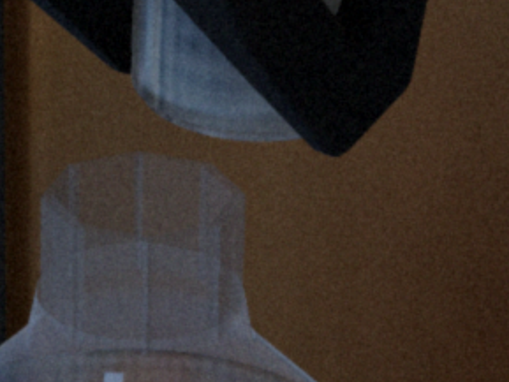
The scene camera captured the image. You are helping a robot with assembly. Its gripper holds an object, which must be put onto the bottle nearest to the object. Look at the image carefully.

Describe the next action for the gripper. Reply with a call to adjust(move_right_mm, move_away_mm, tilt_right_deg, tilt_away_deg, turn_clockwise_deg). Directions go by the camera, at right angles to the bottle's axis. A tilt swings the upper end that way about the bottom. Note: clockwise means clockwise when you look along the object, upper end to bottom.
adjust(-13.1, 3.1, 0, 0, 0)
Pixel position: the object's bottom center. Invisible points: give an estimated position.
[258, 94]
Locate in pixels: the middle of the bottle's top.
[143, 195]
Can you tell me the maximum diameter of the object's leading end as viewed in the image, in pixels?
235 px
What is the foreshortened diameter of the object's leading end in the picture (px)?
100 px
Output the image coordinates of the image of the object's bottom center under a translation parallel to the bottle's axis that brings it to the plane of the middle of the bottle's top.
[254, 209]
